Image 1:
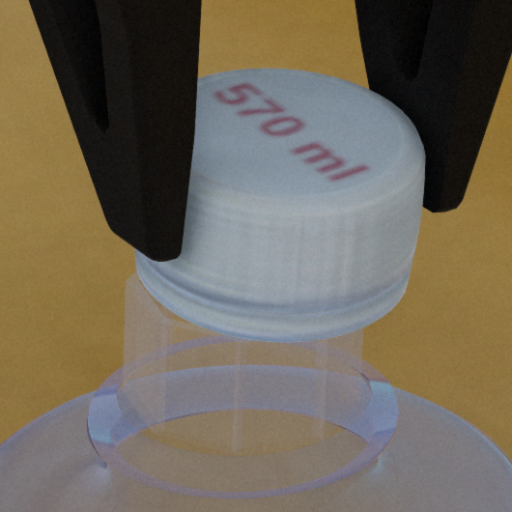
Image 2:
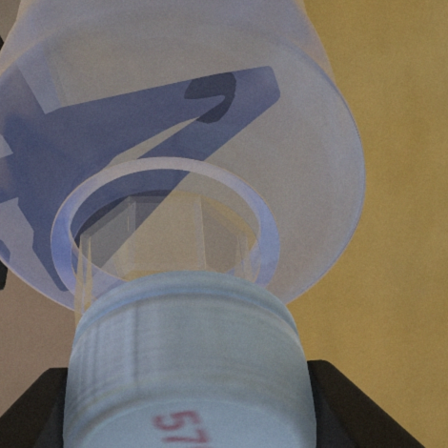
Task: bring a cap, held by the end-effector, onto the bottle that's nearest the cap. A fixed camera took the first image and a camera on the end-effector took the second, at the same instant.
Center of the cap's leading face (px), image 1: [271, 269]
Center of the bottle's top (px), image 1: [245, 285]
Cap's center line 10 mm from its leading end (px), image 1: [277, 196]
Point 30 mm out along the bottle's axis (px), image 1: [252, 51]
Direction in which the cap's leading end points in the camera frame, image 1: [-0.06, 0.85, 0.52]
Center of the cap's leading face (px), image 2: [185, 341]
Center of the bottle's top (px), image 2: [165, 329]
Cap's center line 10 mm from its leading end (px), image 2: [188, 402]
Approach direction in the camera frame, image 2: [-0.02, -0.59, 0.81]
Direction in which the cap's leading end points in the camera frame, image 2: [-0.02, -0.67, 0.74]
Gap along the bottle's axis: 0.2 cm
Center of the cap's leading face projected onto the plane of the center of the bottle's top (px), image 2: [185, 331]
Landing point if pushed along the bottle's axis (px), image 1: [271, 284]
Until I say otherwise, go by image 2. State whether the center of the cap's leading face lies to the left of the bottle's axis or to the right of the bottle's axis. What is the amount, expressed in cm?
0.3 cm right
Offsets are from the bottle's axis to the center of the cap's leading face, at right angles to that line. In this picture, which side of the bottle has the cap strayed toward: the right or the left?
It has strayed toward the right.
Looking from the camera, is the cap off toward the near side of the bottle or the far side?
Far side
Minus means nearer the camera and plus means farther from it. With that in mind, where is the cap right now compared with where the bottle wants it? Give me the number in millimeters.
+1 mm
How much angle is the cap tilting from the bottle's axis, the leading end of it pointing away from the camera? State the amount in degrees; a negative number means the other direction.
-6
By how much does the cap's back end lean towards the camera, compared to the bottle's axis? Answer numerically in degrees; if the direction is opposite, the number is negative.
-6
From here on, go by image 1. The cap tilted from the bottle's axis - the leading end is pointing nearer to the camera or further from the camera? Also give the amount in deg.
5 deg further
